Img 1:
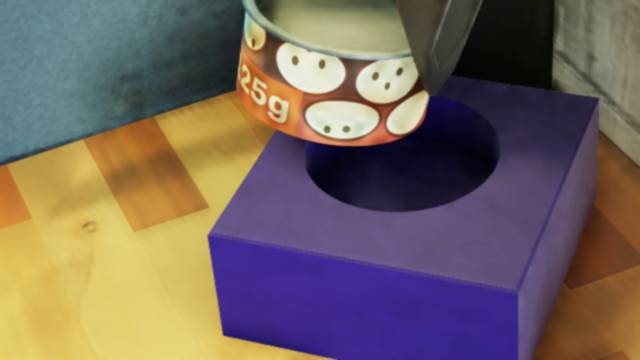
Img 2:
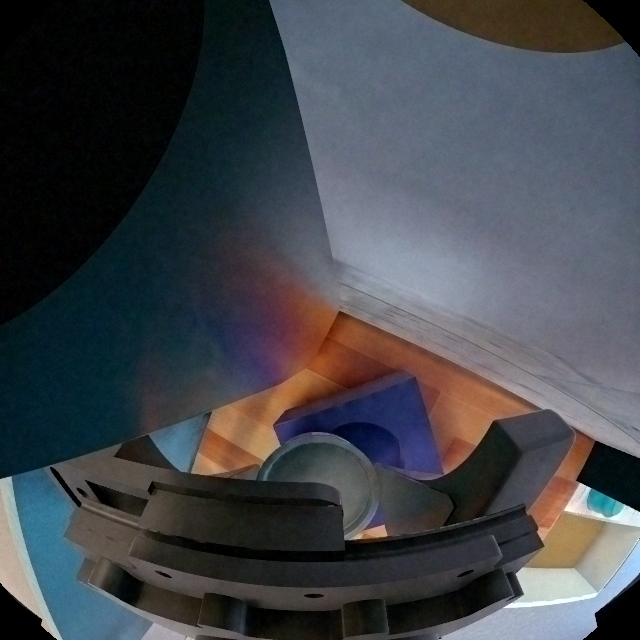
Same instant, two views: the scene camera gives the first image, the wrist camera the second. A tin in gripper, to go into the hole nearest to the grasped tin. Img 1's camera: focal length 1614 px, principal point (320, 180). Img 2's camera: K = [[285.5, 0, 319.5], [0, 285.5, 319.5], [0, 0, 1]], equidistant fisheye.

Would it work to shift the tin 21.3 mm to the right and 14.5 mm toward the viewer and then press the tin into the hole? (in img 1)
No. Swing the tin's tail end 13 deg to the left and 5 deg toward the viewer, pivoting on its leading end. Then make that move, and push it straight in.
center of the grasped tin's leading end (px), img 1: (331, 96)
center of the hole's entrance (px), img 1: (401, 149)
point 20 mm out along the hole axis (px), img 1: (398, 98)
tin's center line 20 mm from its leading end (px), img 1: (340, 41)
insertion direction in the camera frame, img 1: [0.08, 0.79, 0.61]
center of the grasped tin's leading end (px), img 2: (317, 478)
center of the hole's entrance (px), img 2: (357, 466)
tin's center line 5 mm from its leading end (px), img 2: (317, 481)
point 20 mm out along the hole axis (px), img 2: (359, 480)
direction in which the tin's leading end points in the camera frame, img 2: [-0.01, 0.27, 0.96]
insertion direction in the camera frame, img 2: [0.09, 0.06, 0.99]
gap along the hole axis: 12.9 mm
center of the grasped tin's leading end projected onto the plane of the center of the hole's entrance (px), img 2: (319, 470)
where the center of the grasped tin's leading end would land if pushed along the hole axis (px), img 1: (334, 128)

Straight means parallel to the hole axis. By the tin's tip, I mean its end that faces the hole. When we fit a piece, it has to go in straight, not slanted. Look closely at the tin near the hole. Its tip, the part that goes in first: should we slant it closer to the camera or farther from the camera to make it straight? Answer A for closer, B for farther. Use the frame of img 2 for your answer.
A
